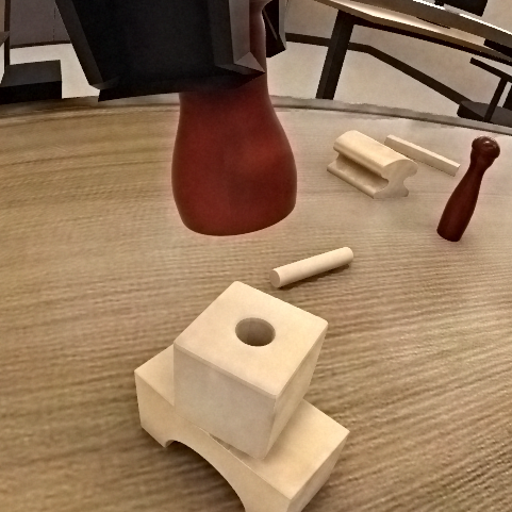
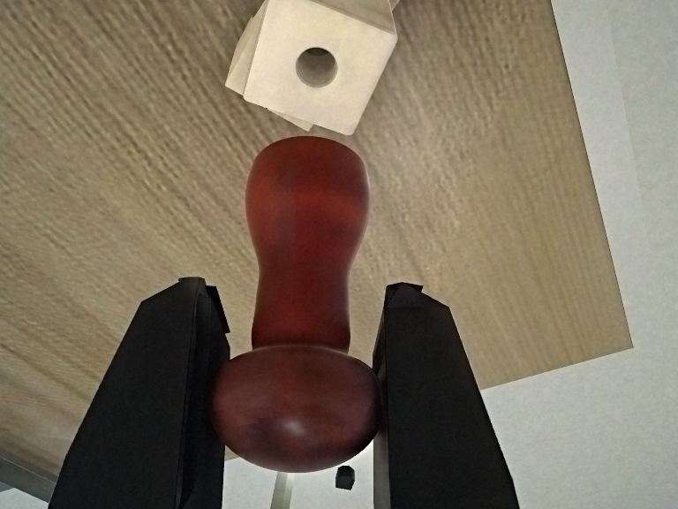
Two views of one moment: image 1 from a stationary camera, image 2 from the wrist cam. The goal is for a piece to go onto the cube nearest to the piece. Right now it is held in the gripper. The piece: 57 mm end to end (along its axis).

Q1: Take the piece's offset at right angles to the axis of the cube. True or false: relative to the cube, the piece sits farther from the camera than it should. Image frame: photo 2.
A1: True
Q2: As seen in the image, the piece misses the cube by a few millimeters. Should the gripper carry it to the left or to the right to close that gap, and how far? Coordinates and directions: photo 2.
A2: To the right, 0.7 mm
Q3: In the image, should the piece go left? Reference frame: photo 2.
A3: No
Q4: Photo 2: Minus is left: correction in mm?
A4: 0.7 mm
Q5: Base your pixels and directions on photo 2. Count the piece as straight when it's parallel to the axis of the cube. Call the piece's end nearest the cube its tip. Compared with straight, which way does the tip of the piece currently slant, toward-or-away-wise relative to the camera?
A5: Toward the camera
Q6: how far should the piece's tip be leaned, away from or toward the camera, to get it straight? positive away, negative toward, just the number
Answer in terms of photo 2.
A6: +16°
